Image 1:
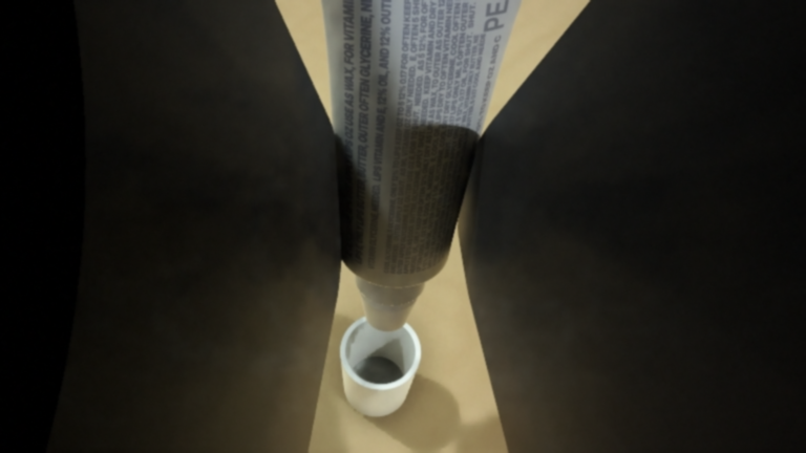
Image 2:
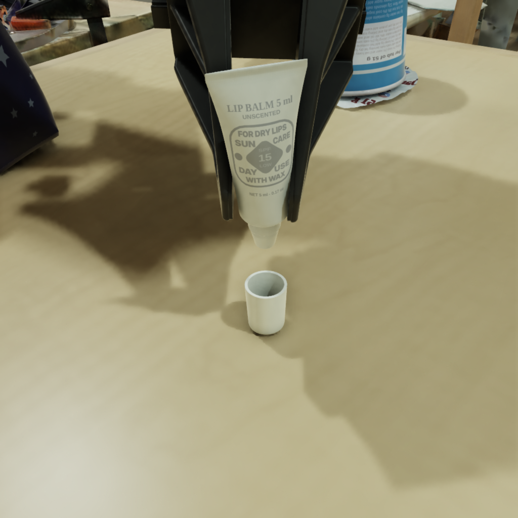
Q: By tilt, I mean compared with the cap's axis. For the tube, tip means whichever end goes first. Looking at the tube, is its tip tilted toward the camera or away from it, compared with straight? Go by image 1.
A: toward
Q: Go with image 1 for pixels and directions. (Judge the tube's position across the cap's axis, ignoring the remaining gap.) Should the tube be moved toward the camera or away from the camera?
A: away from the camera
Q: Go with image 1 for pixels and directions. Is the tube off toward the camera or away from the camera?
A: toward the camera
